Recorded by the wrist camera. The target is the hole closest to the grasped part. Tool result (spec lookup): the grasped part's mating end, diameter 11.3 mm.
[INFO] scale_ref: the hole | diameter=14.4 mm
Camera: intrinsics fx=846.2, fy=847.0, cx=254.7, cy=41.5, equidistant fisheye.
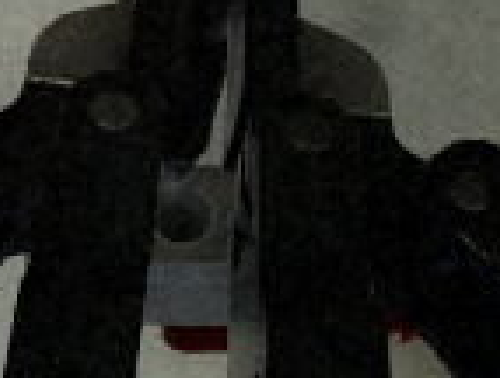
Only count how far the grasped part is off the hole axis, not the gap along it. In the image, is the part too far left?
Yes
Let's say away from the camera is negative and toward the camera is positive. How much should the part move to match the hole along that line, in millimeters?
+5.4 mm
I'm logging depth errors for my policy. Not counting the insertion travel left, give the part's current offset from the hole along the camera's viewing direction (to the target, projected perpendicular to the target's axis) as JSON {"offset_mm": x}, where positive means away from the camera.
{"offset_mm": 5.4}
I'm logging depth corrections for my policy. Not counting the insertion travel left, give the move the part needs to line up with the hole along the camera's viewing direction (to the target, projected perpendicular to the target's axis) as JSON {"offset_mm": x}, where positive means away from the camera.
{"offset_mm": -5.4}
